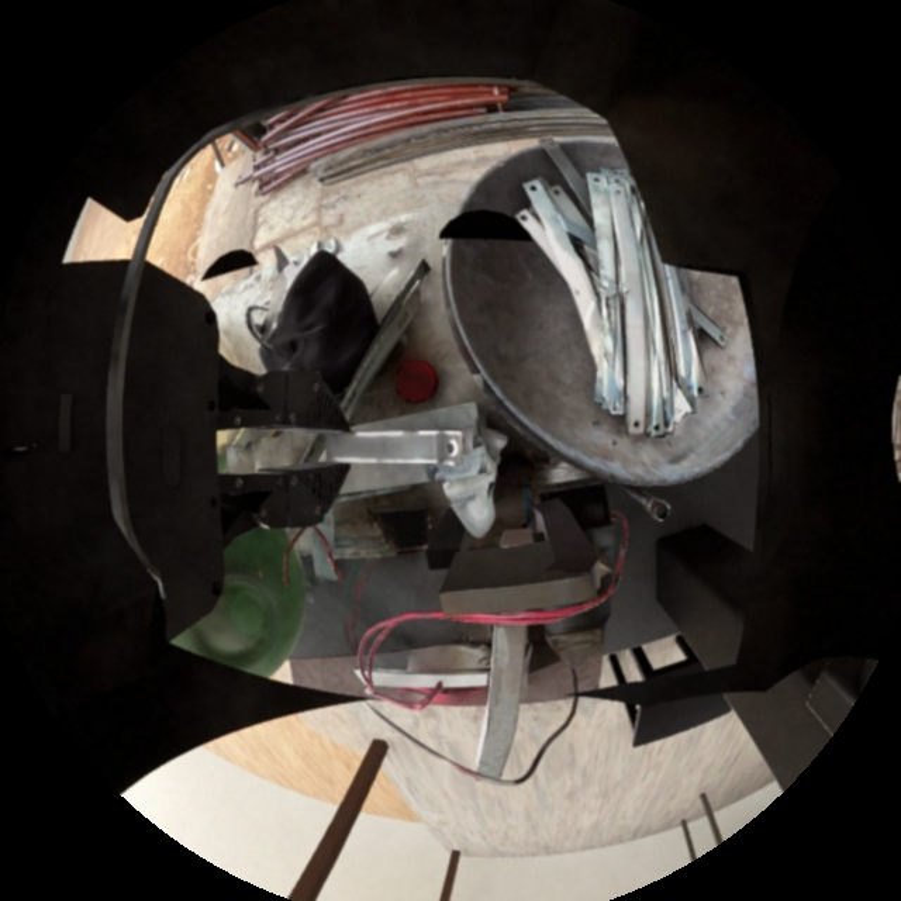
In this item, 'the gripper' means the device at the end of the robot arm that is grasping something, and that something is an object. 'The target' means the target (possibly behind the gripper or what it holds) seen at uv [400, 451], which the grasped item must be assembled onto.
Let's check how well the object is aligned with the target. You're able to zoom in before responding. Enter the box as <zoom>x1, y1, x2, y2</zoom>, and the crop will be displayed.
<zoom>260, 290, 550, 580</zoom>
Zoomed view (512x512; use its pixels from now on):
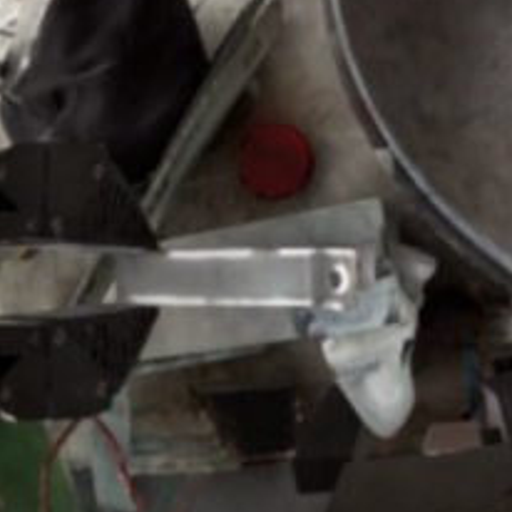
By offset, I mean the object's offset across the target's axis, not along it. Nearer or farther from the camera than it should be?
nearer
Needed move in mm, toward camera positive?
-11.7 mm
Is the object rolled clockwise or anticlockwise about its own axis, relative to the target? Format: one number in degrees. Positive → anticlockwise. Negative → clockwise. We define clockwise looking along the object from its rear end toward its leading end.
-9
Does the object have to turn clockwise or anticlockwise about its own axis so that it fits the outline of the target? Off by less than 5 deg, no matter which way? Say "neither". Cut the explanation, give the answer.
anticlockwise
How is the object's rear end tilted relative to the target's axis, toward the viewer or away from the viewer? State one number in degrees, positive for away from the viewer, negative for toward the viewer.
-8
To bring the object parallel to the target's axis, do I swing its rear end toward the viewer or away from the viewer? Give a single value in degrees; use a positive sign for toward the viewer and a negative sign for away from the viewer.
-8
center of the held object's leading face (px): (263, 267)
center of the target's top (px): (247, 285)
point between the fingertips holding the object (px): (124, 277)
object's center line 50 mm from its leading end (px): (241, 277)
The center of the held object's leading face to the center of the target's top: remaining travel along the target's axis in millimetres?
Can't tell exactly from this far: probably 0 to 27 mm. A closer look would settle it.
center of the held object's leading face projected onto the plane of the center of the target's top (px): (269, 266)
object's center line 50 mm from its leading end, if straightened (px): (220, 275)
